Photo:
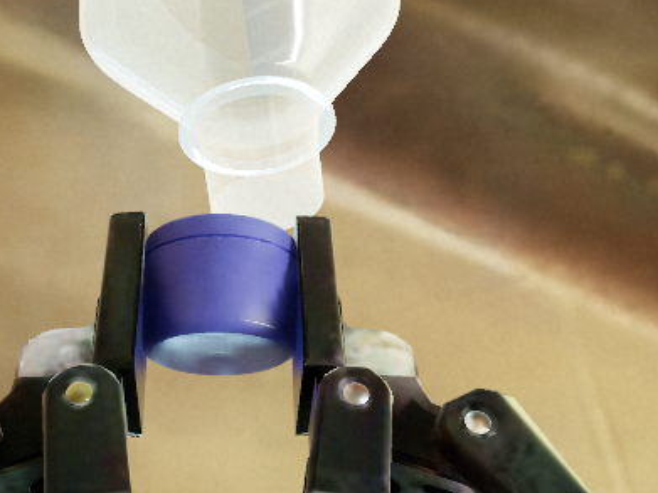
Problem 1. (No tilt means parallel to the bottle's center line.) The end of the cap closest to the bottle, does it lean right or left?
It leans right.
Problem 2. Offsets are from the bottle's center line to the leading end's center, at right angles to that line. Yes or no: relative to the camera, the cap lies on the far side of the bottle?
No
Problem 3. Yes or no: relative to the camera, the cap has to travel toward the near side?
No
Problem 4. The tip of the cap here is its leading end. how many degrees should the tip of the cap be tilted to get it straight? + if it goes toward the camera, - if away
-4.6°
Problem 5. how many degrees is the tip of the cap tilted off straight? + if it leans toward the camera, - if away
+4.6°
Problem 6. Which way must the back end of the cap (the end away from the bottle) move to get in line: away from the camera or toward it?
Toward it
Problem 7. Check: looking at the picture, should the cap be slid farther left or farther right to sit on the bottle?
Farther right
